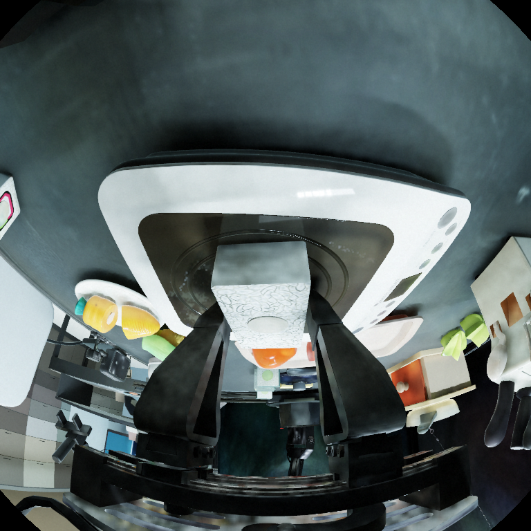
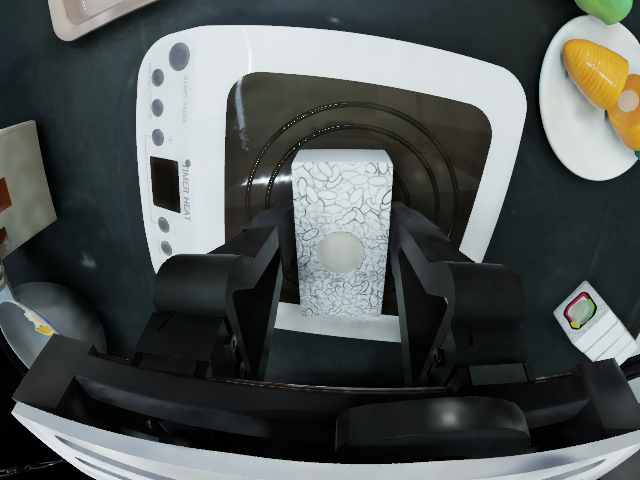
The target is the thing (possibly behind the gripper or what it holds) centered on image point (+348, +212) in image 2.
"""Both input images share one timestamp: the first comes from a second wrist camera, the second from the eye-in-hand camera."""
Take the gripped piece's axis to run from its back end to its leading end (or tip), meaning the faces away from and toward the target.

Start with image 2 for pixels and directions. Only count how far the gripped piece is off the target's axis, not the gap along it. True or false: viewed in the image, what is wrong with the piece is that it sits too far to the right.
False
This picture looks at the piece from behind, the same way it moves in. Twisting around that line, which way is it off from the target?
Counterclockwise.
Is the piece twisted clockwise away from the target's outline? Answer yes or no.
No
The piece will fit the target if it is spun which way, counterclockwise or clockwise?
clockwise
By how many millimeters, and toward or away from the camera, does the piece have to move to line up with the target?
7 mm toward the camera.
